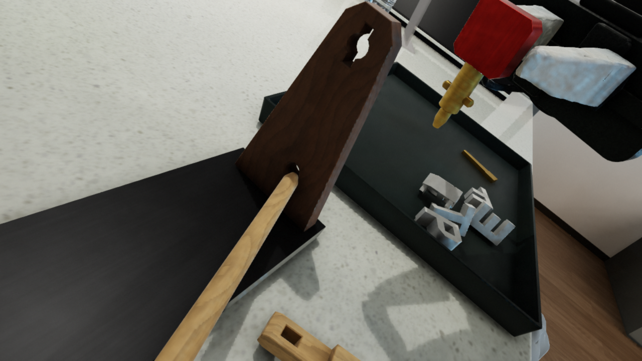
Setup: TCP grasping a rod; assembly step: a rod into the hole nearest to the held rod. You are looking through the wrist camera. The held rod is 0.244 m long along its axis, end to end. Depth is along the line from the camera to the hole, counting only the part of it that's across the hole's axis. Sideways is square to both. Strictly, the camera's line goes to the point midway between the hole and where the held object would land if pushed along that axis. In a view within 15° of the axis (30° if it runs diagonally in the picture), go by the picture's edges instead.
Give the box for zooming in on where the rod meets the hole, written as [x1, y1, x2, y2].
[220, 130, 320, 230]
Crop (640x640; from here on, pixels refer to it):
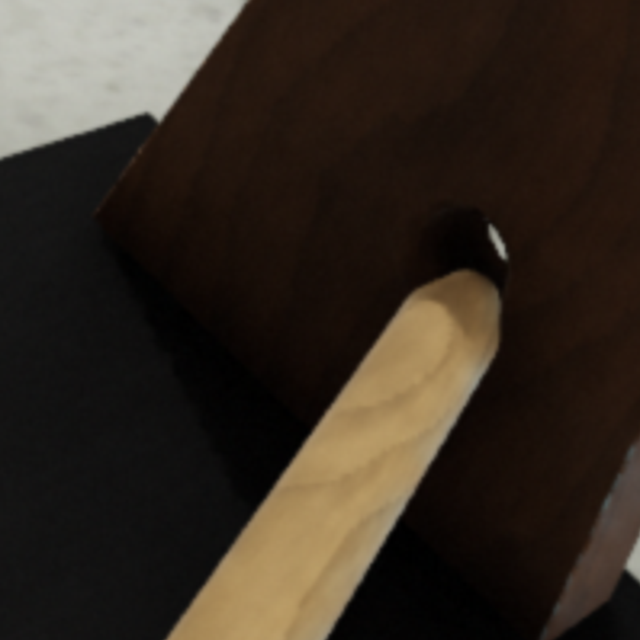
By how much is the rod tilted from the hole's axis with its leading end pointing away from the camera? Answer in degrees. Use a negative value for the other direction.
14
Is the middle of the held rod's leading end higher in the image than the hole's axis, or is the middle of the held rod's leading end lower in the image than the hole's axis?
Lower
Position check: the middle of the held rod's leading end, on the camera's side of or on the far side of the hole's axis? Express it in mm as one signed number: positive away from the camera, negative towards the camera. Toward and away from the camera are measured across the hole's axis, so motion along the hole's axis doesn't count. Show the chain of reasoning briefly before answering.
Leading end at (469, 299), hole at (458, 261)
Gap along the axis ≈ 3.9 mm
Pushed straight in, it lands at (495, 286)
Its miss has a component of 22.8 px towards the camera
Scale that way ≈ 9.81 px/mm
Offset = 22.8 / 9.81 = 2.3 mm
Final answer: -2.3
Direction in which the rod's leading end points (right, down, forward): [0.19, -0.40, 0.89]
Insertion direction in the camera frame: [0.50, -0.28, 0.82]
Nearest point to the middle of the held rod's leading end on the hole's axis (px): (431, 273)
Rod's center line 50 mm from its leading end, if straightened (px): (21, 518)
